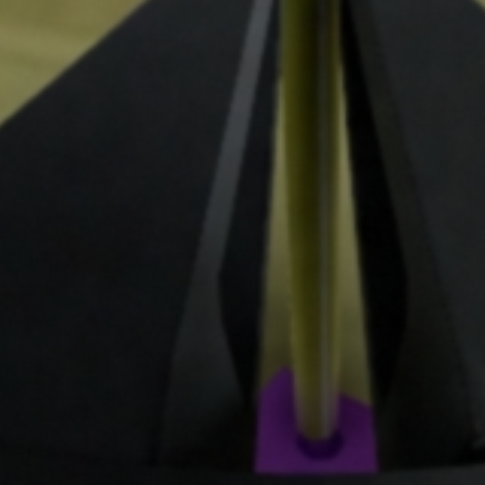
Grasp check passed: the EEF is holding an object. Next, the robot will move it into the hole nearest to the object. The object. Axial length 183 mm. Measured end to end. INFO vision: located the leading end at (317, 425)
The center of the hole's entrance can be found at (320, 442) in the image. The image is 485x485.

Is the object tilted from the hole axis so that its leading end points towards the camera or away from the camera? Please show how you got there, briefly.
If it were straight, the object would be seen about 24° from end-on
It's seen about 29° from end-on
Its rear end leans 29 - 24 = 5° away from the camera, so its leading end points towards the camera
=> Towards
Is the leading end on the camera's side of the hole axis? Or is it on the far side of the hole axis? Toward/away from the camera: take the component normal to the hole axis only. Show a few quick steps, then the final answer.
Leading end at (317, 425), hole at (320, 442)
Gap along the axis ≈ 0.3 mm
Pushed straight in, it lands at (317, 426)
Its miss has a component of 15.7 px away from the camera
Scale that way ≈ 4.18 px/mm
Offset = 15.7 / 4.18 = 3.8 mm
=> Far side
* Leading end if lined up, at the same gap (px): (320, 441)
